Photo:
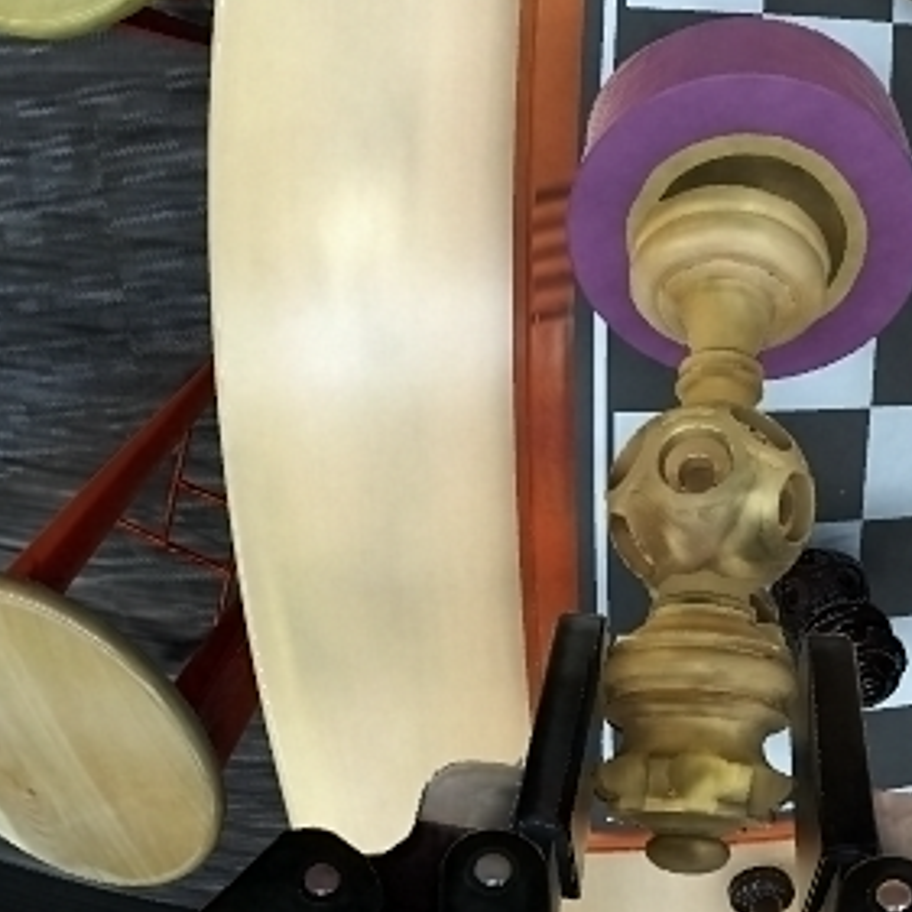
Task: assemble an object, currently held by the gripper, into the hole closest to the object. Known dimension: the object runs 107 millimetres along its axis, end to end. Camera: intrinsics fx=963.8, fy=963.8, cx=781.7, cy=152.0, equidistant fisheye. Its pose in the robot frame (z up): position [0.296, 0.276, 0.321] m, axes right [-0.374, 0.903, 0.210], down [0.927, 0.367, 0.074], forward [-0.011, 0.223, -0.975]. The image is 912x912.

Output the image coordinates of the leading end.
(730, 255)
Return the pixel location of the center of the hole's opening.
(747, 244)
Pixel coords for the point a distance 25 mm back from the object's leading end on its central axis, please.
(725, 366)
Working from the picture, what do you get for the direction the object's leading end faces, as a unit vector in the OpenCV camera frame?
[0.00, -0.67, 0.74]
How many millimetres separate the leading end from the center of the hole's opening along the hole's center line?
18.6 mm
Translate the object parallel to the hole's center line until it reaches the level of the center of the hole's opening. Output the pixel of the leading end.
(731, 204)
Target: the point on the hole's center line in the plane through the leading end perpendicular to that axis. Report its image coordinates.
(747, 297)
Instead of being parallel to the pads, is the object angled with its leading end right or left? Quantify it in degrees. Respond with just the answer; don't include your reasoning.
1 degree left
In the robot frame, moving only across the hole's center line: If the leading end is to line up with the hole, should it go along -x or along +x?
+x
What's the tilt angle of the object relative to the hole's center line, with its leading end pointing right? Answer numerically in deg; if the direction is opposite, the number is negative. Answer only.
1
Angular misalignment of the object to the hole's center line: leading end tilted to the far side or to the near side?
Near side
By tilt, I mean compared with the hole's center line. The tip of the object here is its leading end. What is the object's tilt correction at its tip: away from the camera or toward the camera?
The tip needs 15° away from the camera.
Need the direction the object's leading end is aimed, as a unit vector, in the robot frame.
[-0.63, -0.08, -0.77]
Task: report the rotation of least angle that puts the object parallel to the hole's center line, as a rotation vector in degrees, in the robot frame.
[4, -14, -2]
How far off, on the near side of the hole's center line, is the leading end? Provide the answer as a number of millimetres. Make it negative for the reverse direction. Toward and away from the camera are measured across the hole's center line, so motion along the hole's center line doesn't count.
9.3
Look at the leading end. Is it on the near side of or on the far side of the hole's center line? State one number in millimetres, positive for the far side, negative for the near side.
-9.3
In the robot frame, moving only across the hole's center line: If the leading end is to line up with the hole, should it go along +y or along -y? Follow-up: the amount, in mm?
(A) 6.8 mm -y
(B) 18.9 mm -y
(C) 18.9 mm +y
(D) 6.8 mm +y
D
